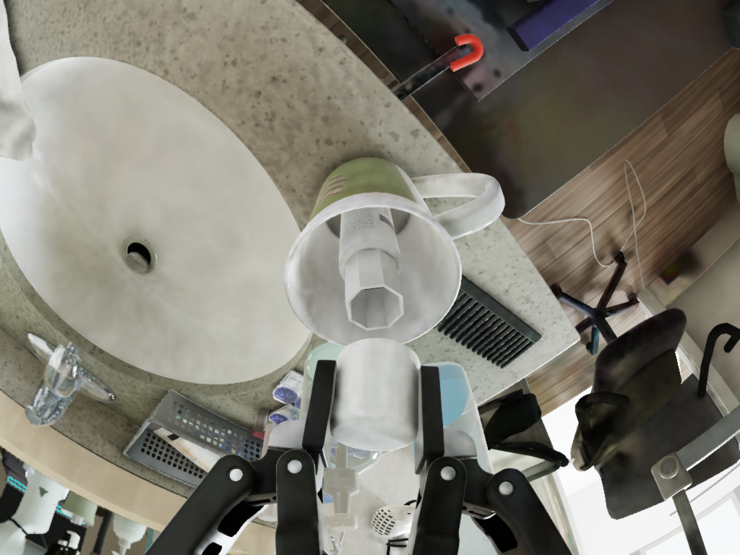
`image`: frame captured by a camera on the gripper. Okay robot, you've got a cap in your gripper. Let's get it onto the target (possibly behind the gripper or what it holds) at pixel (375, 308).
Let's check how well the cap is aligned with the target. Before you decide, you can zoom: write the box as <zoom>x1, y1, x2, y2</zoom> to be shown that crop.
<zoom>250, 280, 470, 500</zoom>
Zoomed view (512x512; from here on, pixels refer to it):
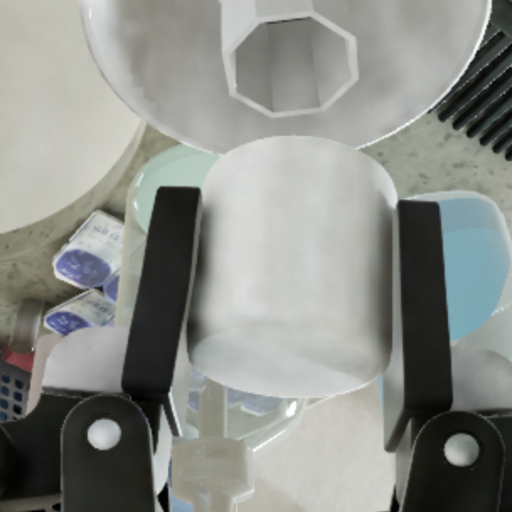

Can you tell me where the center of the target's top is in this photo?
(291, 66)

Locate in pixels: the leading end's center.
(300, 190)

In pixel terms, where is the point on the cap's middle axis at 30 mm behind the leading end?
(288, 340)

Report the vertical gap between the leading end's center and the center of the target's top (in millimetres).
30 mm

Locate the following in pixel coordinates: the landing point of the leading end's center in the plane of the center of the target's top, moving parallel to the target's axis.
(289, 81)

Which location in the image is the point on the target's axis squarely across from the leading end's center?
(303, 175)

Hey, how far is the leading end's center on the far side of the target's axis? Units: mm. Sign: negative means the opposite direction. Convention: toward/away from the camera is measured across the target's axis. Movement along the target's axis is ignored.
+4

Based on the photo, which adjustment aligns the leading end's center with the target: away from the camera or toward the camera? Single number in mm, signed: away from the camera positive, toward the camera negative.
-4

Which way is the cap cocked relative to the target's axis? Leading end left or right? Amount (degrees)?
Right, 8°

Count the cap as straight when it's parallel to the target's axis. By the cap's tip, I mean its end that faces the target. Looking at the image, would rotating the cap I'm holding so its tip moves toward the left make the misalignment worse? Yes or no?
No

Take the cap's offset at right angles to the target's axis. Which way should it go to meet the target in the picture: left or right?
Right

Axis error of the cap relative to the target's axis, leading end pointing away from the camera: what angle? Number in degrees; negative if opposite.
-6

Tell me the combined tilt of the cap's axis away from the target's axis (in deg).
10°
